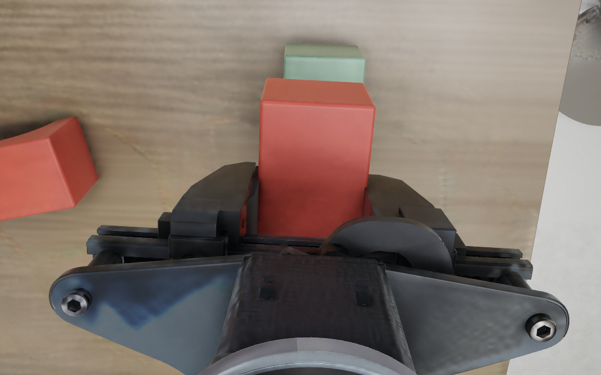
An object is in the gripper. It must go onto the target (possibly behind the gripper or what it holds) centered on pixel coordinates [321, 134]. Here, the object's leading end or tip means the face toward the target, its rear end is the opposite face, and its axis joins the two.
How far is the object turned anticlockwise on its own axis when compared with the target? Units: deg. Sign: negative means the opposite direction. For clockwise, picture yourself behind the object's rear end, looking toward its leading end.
-1
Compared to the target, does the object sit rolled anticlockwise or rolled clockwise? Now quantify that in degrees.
1° clockwise
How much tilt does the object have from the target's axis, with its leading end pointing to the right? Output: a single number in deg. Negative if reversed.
0
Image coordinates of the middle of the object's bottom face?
x=309, y=171
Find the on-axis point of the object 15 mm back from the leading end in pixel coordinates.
x=310, y=189
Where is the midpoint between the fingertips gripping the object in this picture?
x=310, y=201
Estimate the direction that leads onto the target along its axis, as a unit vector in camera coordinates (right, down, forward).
[-0.01, -0.39, 0.92]
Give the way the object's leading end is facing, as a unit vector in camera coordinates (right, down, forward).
[0.00, -0.38, 0.93]
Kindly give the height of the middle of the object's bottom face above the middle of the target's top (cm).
3.85
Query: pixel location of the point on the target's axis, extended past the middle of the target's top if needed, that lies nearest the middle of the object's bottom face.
x=326, y=170
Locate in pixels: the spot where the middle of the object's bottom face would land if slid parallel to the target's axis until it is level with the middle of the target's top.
x=307, y=135
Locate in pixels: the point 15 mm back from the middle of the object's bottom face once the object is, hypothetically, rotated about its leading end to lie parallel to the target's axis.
x=310, y=189
